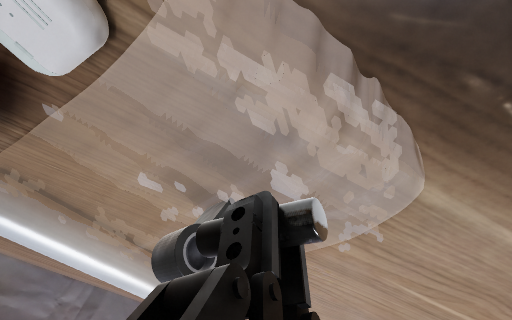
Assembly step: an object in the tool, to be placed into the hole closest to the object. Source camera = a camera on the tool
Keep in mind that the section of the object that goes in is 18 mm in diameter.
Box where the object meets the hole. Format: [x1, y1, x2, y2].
[90, 60, 350, 320]
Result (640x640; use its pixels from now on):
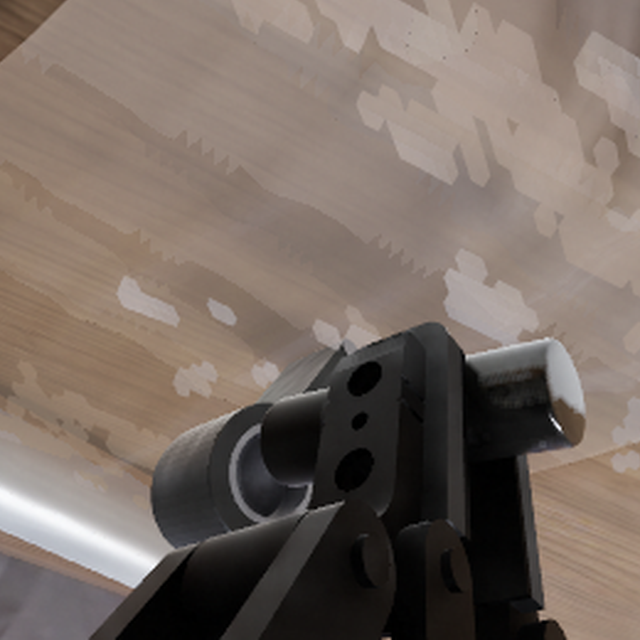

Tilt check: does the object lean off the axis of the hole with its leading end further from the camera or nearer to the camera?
Nearer

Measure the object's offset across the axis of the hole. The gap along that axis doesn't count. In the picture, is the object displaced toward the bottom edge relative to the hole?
No

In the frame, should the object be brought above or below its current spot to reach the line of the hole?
Below

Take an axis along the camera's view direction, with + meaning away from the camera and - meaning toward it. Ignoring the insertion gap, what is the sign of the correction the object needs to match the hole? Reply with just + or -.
+

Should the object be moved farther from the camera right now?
Yes

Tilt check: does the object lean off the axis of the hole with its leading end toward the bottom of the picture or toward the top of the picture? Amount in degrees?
5.0° up

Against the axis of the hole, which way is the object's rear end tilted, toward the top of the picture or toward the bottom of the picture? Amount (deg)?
5.0° down

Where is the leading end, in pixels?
(287, 442)

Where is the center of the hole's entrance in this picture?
(274, 472)

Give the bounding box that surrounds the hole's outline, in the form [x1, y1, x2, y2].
[236, 428, 309, 518]

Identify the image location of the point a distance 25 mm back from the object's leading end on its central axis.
(386, 424)

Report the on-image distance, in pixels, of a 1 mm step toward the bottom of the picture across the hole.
4.4

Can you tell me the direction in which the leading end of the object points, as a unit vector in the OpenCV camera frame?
[-0.84, 0.28, 0.46]

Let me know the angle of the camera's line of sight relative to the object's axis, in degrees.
48.8

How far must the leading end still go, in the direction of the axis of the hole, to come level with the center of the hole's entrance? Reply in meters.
0.0202 m

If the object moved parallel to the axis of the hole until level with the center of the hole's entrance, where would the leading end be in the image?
(238, 458)
